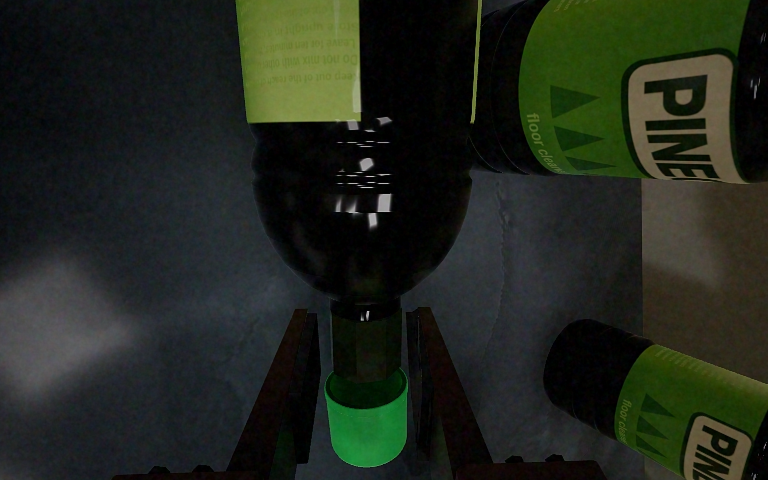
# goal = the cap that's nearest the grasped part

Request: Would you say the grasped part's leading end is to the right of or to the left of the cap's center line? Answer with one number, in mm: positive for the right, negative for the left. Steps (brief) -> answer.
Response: Leading end at [365, 362], cap at [366, 381]
Gap along the axis ≈ 10.2 mm
Pushed straight in, it lands at [367, 387]
Its miss has a component of 0.5 px to the right
Scale that way ≈ 2.78 px/mm
Offset = 0.5 / 2.78 = 0.2 mm
Final answer: 0.2
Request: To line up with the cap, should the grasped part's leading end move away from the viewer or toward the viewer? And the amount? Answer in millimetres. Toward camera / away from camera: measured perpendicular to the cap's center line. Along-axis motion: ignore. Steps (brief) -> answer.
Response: Leading end at [365, 362], cap at [366, 381]
Gap along the axis ≈ 10.2 mm
Pushed straight in, it lands at [367, 387]
Its miss has a component of 5.9 px toward the viewer
Scale that way ≈ 1.7 px/mm
Offset = 5.9 / 1.7 = 3.5 mm
Final answer: Away, 3.5 mm
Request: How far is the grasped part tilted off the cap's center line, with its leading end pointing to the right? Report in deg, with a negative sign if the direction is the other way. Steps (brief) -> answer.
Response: Leading end at [365, 362]
50 mm back along its center line: [363, 222]
If it were straight, that would be at [358, 223]
The difference has a component of 5.4 px to the right
At about 3.16 px/mm, that's 5.4 / 3.16 = 1.7 mm
Its tail end leans asin(1.7 / 50) = 2° that way, so its leading end points to the left
Final answer: -2
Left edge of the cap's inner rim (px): [329, 384]
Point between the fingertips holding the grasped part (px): [363, 342]
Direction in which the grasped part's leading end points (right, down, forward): [0.00, 0.97, 0.26]
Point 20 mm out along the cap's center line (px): [363, 332]
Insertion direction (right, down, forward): [0.04, 0.96, 0.27]
